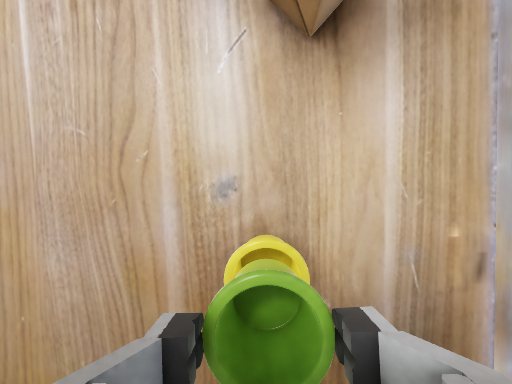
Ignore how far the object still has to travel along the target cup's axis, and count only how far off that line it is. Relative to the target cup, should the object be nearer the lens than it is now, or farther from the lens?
Farther
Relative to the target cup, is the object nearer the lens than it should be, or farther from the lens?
Nearer
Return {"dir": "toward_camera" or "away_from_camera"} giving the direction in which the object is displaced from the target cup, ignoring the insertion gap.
{"dir": "toward_camera"}
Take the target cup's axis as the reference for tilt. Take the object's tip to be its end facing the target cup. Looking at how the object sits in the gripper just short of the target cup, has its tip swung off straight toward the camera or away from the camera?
Its tip has swung 4.0° away from the camera.
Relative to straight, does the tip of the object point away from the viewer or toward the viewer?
away
